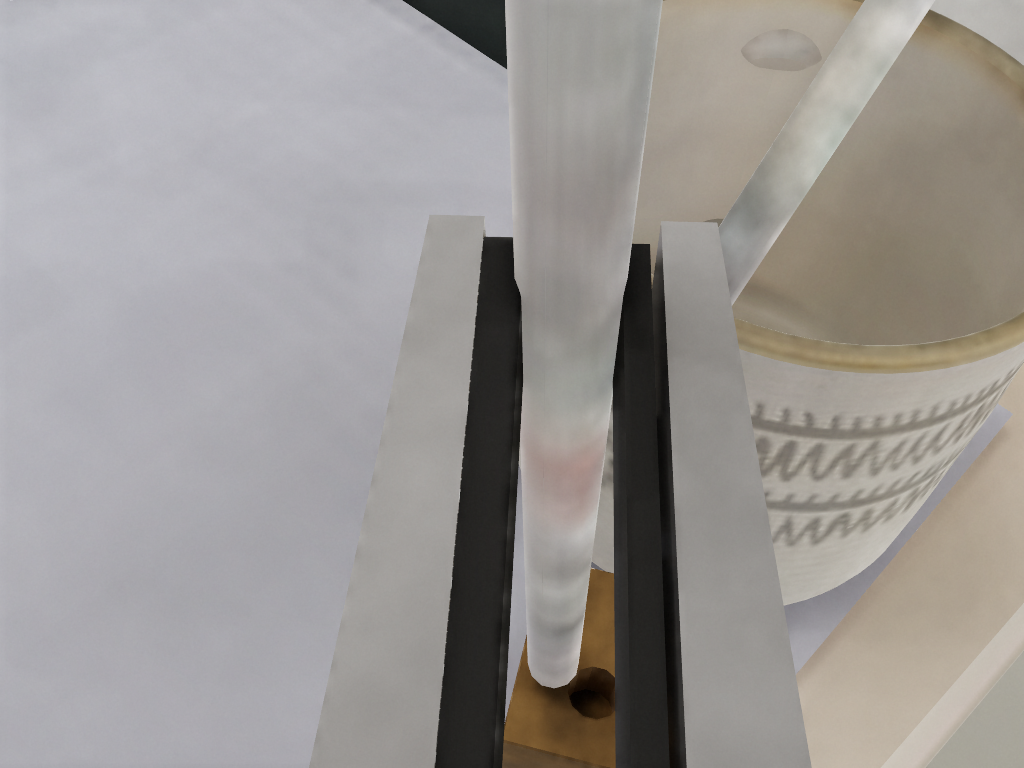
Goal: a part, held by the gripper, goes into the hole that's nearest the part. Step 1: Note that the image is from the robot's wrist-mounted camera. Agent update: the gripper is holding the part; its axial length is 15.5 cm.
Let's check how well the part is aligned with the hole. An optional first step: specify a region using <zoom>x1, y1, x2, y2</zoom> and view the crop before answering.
<zoom>430, 500, 680, 750</zoom>
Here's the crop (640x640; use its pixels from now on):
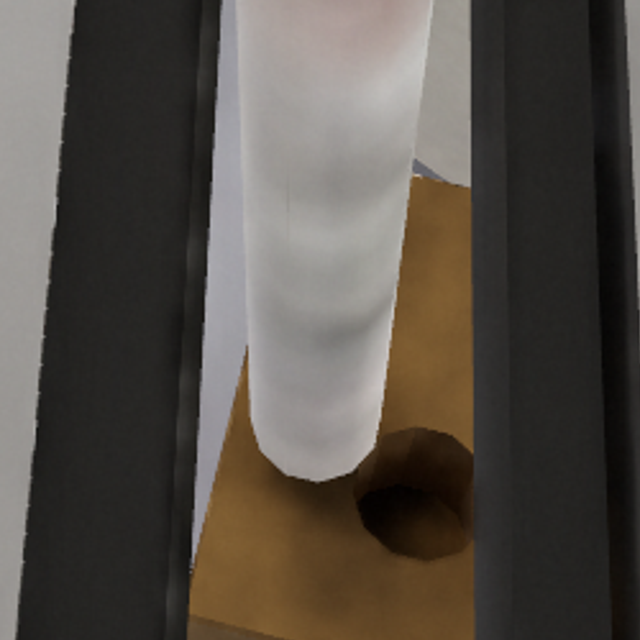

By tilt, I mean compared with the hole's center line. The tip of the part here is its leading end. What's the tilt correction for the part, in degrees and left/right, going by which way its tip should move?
2.2° left

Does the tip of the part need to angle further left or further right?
Further left

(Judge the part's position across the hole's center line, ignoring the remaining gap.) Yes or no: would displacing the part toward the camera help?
Yes

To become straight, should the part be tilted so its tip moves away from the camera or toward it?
It should be tilted so its tip moves toward the camera.

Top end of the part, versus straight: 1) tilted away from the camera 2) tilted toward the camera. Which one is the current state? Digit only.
2

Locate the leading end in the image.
[315, 422]

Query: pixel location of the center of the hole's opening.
[422, 492]

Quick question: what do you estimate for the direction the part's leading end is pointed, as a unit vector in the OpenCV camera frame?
[0.02, 0.48, 0.87]

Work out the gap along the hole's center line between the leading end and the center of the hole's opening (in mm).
3.8 mm

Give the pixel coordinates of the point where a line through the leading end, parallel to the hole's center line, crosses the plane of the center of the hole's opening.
[309, 445]

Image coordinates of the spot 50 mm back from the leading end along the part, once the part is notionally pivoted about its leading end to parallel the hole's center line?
[412, 16]

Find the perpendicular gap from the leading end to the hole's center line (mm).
7.5 mm
